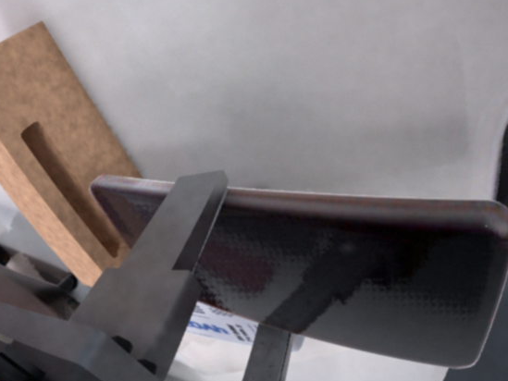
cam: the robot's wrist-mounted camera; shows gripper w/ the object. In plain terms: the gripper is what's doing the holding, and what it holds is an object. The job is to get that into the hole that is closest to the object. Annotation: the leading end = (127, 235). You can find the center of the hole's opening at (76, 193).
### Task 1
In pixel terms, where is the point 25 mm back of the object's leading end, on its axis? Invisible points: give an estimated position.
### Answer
(158, 244)
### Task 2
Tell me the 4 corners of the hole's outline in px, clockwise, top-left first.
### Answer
(18, 133), (37, 119), (128, 243), (114, 260)
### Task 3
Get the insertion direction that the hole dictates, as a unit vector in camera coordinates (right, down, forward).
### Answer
[-0.72, 0.20, 0.66]
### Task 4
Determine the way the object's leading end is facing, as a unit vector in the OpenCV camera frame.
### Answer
[-0.69, 0.04, 0.72]
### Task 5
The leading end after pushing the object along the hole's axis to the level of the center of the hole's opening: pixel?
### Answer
(121, 235)
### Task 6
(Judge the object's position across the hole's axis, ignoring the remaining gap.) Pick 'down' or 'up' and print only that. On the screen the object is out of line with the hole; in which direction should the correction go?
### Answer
up
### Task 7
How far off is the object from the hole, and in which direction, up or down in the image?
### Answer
21.8 mm down
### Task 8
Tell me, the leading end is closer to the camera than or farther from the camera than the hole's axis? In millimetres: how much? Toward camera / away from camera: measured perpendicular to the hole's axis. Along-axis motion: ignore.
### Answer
26.8 mm farther
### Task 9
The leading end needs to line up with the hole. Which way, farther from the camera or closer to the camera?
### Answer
closer
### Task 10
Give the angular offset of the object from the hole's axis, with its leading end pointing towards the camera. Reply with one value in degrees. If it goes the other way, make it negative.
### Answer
-3
